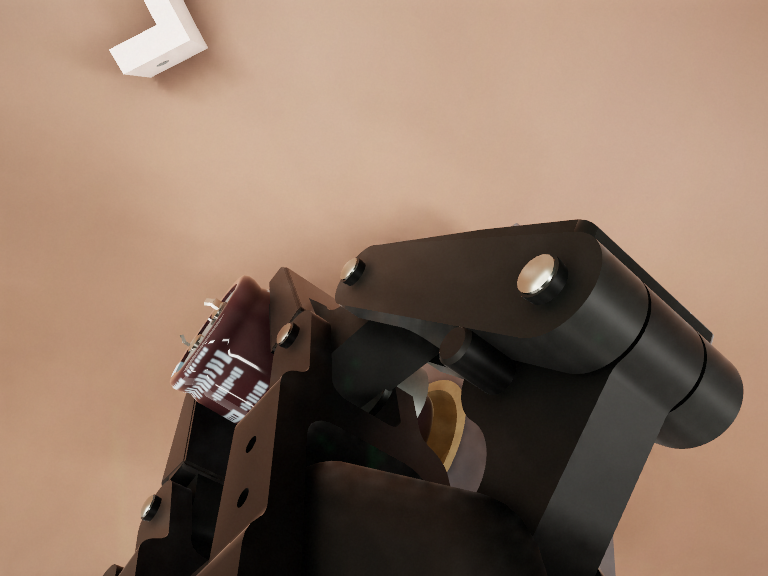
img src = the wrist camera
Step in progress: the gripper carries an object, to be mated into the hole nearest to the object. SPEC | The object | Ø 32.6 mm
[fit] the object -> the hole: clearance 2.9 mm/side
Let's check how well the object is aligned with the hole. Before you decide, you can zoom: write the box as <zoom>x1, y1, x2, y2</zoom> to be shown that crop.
<zoom>130, 106, 600, 576</zoom>
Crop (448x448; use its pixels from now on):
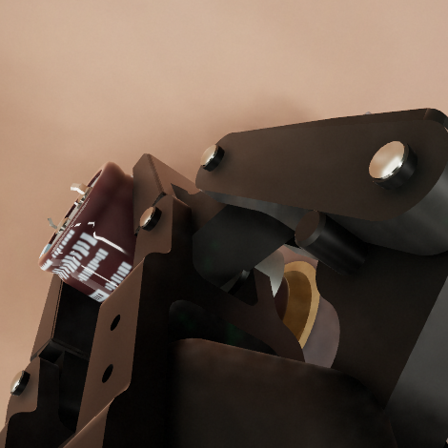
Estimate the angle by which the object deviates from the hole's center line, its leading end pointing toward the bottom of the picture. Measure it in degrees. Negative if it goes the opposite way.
-1.0
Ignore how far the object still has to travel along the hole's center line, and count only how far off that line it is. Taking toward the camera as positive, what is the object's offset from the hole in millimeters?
-3.3 mm
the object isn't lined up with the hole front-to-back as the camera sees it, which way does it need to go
forward, toward the camera
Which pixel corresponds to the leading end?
[254, 322]
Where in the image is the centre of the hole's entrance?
[265, 329]
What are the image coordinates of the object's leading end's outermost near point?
[277, 337]
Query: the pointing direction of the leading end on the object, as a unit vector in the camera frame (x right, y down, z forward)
[0.78, 0.56, 0.28]
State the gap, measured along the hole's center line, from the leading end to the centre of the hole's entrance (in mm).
2.3 mm
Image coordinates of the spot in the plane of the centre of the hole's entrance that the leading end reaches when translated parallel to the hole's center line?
[260, 326]
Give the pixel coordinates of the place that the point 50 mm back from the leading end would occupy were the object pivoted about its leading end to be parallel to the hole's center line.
[109, 229]
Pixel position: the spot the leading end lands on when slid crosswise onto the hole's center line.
[259, 325]
